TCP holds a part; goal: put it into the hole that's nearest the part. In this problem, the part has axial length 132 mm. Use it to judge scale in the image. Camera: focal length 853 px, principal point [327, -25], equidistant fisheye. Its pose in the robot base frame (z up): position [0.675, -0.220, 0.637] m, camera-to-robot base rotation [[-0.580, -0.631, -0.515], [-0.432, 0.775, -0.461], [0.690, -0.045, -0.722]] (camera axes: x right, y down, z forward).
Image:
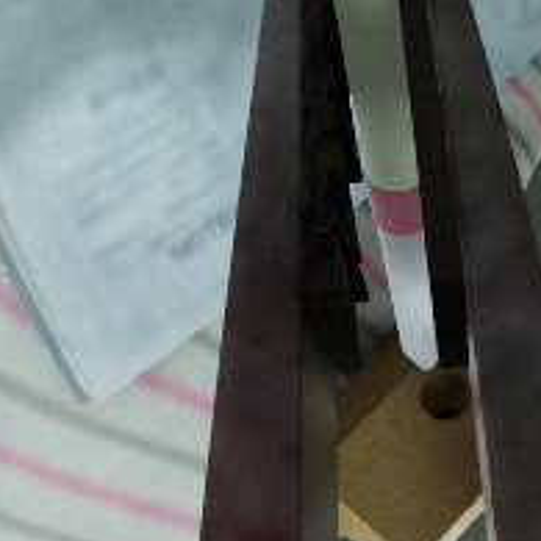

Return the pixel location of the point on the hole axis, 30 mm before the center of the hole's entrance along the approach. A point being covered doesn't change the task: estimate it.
[444, 359]
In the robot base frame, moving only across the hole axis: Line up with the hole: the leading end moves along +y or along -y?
+y
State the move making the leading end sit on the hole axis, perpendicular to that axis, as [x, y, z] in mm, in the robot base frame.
[-2.4, 3.3, 5.4]
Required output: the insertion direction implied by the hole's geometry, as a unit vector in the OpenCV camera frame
[0.13, 0.67, 0.73]
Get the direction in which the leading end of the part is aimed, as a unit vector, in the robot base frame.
[-0.89, 0.22, -0.39]
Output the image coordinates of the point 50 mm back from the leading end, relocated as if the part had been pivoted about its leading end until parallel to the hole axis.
[416, 280]
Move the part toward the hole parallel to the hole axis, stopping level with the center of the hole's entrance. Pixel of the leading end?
[428, 374]
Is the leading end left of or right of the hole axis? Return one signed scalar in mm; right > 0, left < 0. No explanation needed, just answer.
-4
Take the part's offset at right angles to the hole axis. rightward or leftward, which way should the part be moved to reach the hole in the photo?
rightward
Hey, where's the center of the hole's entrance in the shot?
[445, 396]
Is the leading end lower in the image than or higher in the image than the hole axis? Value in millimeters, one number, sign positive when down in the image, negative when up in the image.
-6
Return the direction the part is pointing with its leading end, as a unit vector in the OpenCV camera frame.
[0.15, 0.75, 0.65]
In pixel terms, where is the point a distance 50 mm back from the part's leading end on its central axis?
[409, 249]
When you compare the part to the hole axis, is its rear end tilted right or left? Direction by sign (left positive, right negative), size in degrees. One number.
1.1
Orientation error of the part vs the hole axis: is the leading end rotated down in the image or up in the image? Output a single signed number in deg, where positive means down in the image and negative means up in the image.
6.6
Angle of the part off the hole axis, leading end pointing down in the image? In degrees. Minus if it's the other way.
6.6
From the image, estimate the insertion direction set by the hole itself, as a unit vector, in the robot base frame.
[-0.88, 0.12, -0.46]
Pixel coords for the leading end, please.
[426, 363]
